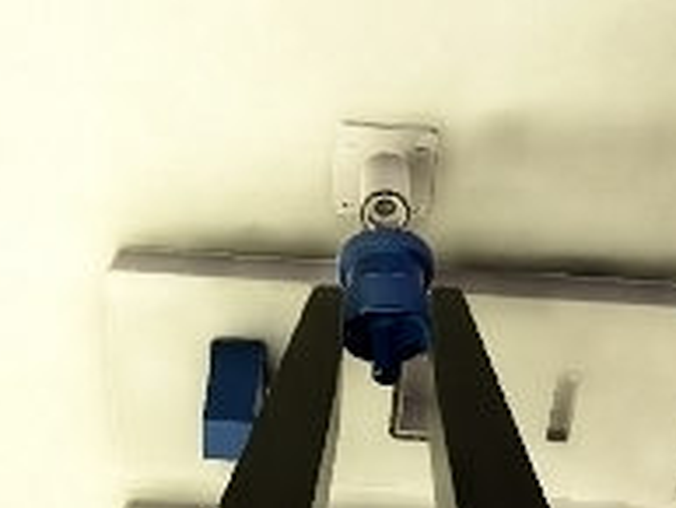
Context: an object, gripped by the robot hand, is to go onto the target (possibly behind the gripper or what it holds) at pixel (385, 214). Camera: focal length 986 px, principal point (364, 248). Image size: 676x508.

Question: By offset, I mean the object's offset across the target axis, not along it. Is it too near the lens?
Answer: Yes

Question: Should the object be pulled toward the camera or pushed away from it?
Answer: pushed

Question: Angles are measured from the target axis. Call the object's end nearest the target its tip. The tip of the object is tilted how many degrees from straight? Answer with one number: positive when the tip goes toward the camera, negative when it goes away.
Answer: +16°

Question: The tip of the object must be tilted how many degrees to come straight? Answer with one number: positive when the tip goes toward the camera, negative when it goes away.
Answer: -16°

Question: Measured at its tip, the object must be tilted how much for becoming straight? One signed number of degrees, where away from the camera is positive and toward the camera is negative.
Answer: +16°
